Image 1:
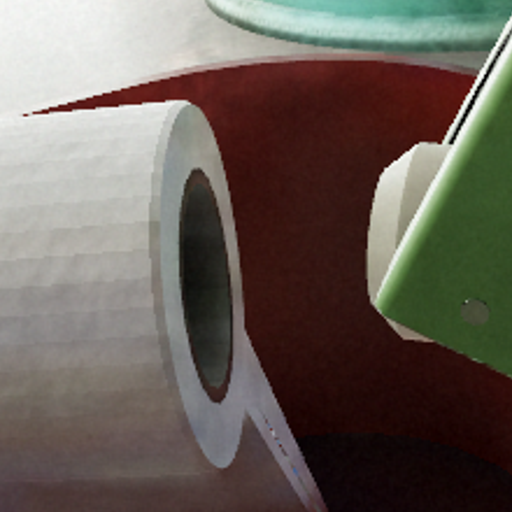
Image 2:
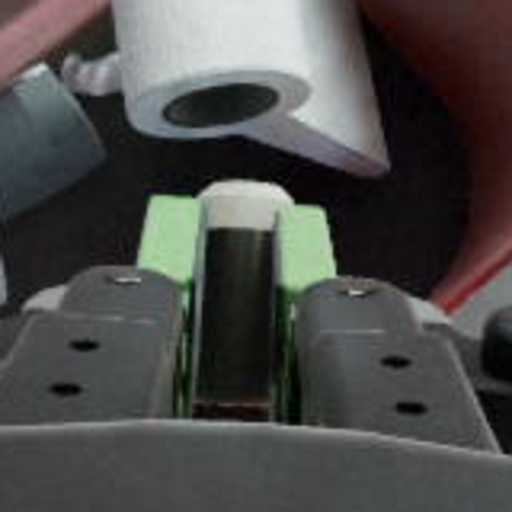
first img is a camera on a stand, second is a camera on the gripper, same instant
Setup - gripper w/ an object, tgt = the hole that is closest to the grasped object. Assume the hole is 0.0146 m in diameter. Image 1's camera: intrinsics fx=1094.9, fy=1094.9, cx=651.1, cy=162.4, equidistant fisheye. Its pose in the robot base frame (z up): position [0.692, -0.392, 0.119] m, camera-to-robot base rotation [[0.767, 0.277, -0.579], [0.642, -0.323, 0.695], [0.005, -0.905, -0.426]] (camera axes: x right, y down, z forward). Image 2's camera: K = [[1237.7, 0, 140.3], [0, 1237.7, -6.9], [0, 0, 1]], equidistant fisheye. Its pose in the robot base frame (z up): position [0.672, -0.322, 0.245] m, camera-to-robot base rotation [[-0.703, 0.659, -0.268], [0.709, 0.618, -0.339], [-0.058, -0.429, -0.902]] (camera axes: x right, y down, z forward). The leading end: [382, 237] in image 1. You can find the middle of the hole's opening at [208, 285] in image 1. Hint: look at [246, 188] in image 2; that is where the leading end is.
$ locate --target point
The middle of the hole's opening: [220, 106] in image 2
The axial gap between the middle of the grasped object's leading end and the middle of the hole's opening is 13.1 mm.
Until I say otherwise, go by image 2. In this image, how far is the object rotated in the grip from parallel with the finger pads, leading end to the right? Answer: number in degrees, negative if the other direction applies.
0

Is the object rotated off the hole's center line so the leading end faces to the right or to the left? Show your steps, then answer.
Leading end at [246, 188]
20 mm back along its center line: [237, 333]
If it were straight, that would be at [269, 330]
The difference has a component of 31.7 px to the left
At about 7.52 px/mm, that's 31.7 / 7.52 = 4.2 mm
Its tail end leans asin(4.2 / 20) = 12° that way, so its leading end points to the right
Answer: right

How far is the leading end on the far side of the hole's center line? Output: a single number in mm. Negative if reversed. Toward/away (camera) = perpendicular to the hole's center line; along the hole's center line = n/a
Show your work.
Image 2: leading end at [246, 188], hole at [220, 106]
Image 1: leading end at [382, 237], hole at [208, 285]
Let g be the gap along the axis, d the offset away from image 2's camera, and s the offset to the right in image 2
s ≈ 1.7 mm
In image 2 it looks 11.7 mm out along the axis: 0.94 g + 0.34 d = 11.7
In image 1 it looks -2.4 mm across the axis (down is positive): 0.83 d - 0.55 s = -2.4
Solving: g = 13.1 mm, d = -1.8 mm
Answer: -1.8

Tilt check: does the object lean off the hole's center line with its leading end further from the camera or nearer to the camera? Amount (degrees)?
nearer, 5°

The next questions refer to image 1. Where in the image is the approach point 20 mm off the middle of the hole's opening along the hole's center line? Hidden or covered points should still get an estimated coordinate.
[480, 262]

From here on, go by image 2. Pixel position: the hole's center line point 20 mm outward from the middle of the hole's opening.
[242, 241]

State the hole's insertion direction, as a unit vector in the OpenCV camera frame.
[-0.13, -0.89, 0.43]

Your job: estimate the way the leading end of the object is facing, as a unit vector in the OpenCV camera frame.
[0.07, -0.94, 0.33]

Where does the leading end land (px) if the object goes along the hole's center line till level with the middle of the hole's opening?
[231, 100]

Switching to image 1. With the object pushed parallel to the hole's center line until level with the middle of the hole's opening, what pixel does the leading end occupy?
[206, 252]
